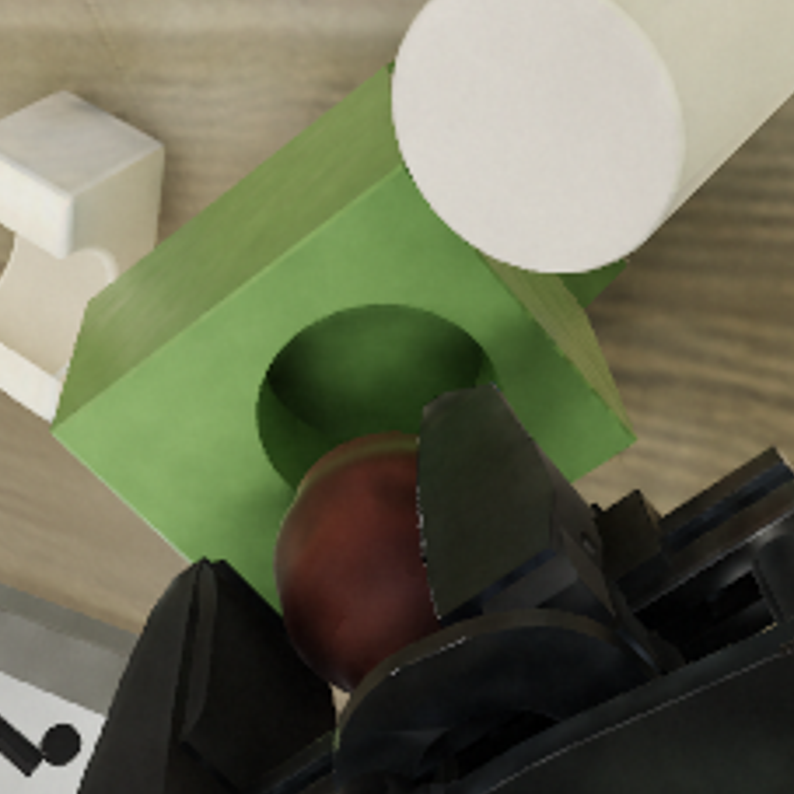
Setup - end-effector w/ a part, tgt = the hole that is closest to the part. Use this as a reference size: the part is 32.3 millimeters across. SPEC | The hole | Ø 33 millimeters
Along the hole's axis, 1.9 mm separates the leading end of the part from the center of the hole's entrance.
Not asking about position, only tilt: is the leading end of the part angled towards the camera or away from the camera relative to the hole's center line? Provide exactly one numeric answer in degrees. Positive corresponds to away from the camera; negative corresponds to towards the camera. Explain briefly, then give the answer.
If it were straight, the part would be seen about 35° from end-on
It's seen about 40° from end-on
Its back end leans 40 - 35 = 5° away from the camera, so its leading end points towards the camera
=> -5

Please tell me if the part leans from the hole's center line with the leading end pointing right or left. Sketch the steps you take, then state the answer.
Leading end at (386, 506)
20 mm back along its center line: (407, 608)
If it were straight, that would be at (395, 598)
The difference has a component of 10.9 px right
At about 8.07 px/mm, that's 10.9 / 8.07 = 1.4 mm
Its back end leans asin(1.4 / 20) = 4° that way, so its leading end points left
=> left

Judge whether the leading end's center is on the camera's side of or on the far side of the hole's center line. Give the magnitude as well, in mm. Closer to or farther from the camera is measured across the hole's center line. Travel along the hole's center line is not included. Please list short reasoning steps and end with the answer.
Leading end at (386, 506), hole at (380, 415)
Gap along the axis ≈ 1.9 mm
Pushed straight in, it lands at (385, 498)
Its miss has a component of 83.2 px away from the camera
Scale that way ≈ 6.25 px/mm
Offset = 83.2 / 6.25 = 13.3 mm
=> far side, 13.3 mm
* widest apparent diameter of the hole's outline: 248 px
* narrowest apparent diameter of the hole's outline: 212 px
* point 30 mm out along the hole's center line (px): (394, 549)
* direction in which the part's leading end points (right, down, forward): [-0.08, -0.55, 0.83]
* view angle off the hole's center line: 31 degrees
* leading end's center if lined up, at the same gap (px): (380, 422)
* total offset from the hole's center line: 13.3 mm
